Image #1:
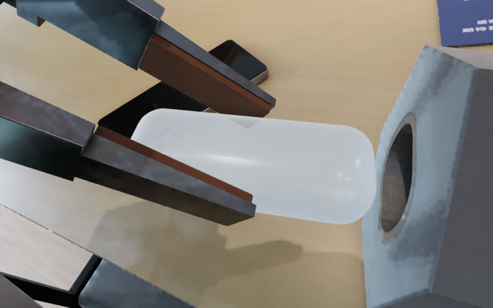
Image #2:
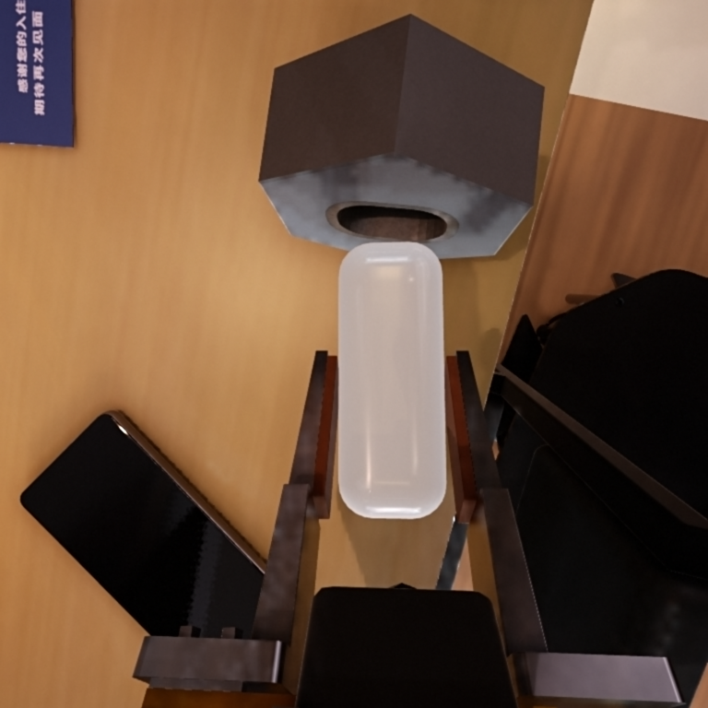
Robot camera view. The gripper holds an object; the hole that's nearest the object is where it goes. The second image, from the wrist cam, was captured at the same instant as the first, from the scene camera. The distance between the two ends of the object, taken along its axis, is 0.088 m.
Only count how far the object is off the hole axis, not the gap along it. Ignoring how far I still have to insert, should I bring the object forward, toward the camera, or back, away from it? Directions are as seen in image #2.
I should bring it forward.
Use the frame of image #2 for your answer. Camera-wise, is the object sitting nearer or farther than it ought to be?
farther
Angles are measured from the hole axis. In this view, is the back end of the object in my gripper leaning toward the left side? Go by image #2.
No
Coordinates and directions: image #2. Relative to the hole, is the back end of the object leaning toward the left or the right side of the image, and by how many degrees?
Toward the right side, 7 degrees
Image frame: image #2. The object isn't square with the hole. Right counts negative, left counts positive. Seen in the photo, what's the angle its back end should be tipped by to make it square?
7°
